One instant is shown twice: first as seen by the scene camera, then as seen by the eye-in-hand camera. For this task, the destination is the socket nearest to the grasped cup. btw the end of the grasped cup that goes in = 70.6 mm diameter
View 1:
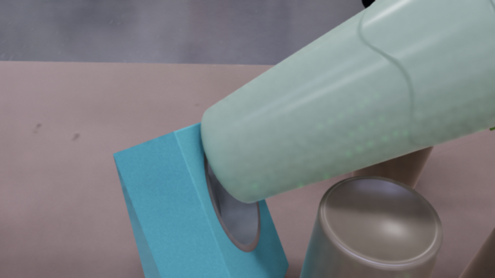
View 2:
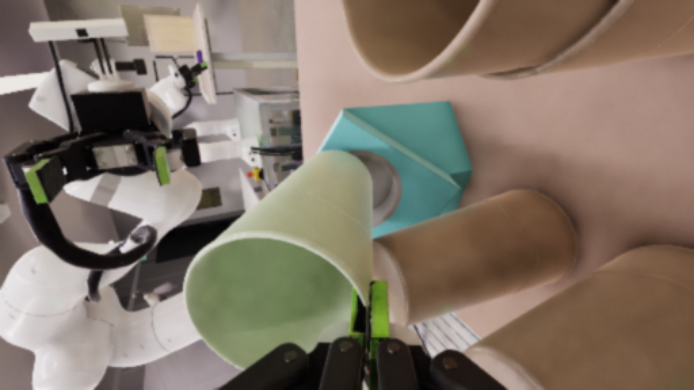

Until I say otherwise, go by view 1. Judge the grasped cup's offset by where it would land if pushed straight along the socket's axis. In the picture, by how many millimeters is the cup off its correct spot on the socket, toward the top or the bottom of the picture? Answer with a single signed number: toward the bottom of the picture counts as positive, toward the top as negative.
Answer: -22.5 mm

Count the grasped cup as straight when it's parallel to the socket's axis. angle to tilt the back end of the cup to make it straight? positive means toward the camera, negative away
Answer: -6.2°

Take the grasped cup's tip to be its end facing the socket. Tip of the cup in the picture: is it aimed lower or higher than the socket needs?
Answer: lower

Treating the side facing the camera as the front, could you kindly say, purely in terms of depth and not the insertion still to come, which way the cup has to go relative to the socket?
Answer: Toward the back

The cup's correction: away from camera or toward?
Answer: Away from the camera.
